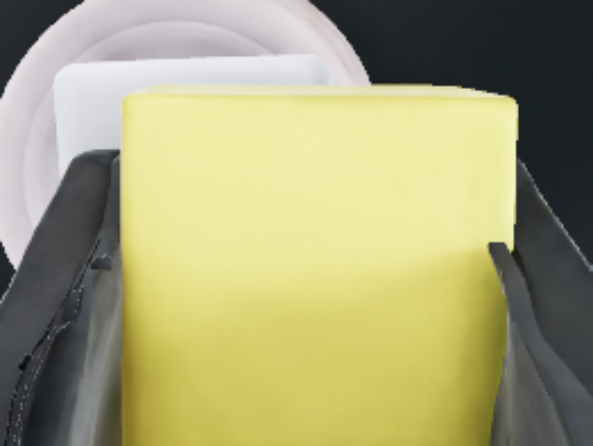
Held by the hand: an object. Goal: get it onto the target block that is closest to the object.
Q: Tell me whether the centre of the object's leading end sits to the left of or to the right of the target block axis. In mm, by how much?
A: Right, 12 mm
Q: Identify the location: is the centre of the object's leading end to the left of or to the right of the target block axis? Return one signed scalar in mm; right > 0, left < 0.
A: 12
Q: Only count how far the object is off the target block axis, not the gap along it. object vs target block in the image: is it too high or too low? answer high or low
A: low
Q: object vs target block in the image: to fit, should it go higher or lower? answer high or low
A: high
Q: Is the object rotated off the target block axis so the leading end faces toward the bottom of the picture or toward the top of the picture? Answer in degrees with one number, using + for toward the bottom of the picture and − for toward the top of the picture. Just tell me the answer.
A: -2
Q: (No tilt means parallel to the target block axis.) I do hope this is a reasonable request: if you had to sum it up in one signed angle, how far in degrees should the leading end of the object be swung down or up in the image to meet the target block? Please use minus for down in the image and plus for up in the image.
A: -2°
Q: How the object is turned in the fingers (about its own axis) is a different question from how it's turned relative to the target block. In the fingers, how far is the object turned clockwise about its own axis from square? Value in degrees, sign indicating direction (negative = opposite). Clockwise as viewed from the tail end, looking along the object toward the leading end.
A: -1
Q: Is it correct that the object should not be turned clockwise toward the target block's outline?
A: Yes
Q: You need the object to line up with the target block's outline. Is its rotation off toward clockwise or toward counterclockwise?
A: It's off toward clockwise.
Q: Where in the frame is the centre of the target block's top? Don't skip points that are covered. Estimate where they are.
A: (199, 197)
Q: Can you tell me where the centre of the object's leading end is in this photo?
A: (303, 235)
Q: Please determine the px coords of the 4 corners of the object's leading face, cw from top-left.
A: (154, 83), (454, 85), (445, 381), (157, 379)
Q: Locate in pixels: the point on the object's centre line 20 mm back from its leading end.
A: (310, 266)
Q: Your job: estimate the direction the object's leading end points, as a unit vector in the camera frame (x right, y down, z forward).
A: [0.00, -0.16, 0.99]
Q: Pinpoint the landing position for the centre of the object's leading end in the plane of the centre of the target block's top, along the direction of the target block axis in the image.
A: (301, 231)
